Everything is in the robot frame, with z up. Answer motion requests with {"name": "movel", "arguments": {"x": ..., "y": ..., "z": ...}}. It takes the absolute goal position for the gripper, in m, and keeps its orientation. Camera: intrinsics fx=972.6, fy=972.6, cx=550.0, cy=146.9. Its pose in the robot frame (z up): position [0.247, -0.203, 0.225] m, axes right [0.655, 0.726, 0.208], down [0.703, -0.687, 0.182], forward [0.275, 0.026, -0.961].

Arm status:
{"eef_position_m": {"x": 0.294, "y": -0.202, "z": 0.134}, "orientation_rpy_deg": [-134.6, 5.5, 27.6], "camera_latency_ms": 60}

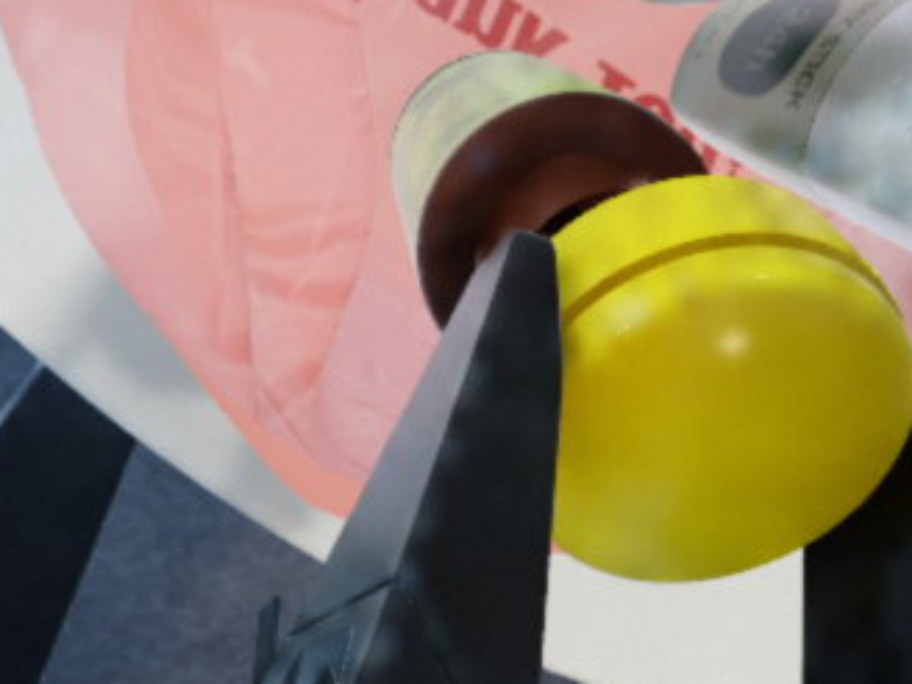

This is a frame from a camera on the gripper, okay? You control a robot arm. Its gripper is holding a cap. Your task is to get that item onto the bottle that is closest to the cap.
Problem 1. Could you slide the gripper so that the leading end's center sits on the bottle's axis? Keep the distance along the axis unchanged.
{"name": "movel", "arguments": {"x": 0.299, "y": -0.205, "z": 0.134}}
